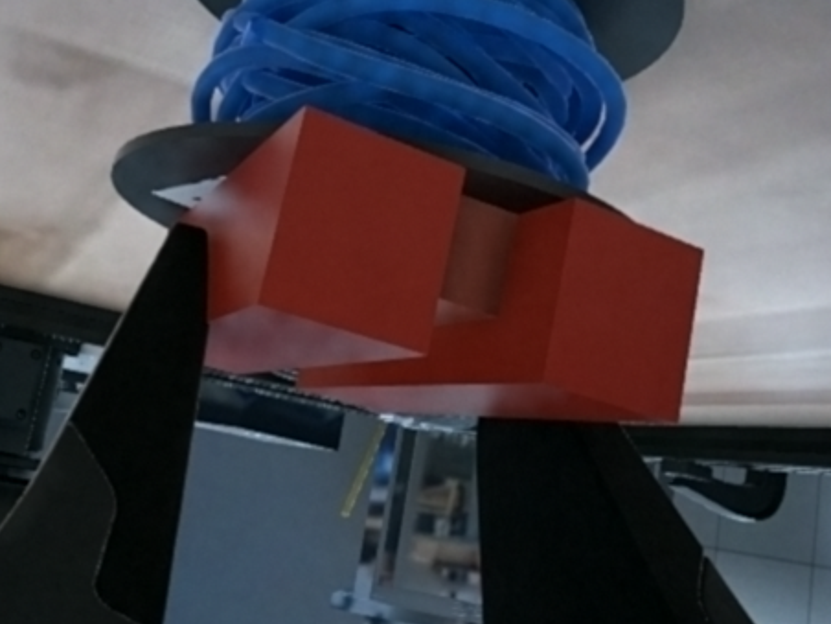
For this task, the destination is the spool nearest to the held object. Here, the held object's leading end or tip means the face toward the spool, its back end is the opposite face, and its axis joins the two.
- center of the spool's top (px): (377, 241)
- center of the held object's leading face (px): (388, 236)
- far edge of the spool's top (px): (369, 292)
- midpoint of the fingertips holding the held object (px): (362, 280)
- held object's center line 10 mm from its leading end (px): (371, 314)
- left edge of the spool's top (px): (113, 193)
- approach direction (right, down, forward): [0.18, -0.96, 0.21]
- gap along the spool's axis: 1.5 mm
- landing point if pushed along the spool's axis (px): (390, 225)
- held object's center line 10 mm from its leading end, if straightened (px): (374, 315)

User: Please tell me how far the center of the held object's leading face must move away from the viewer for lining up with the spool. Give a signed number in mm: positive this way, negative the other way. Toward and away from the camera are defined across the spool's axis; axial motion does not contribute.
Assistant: +9.1

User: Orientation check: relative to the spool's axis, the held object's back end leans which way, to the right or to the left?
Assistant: left

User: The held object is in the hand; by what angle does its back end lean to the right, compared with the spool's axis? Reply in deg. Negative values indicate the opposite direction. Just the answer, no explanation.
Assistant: -2

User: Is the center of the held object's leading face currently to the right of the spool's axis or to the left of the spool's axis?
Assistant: right

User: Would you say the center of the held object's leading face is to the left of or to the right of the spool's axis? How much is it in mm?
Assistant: right, 1.3 mm
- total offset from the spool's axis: 9.2 mm
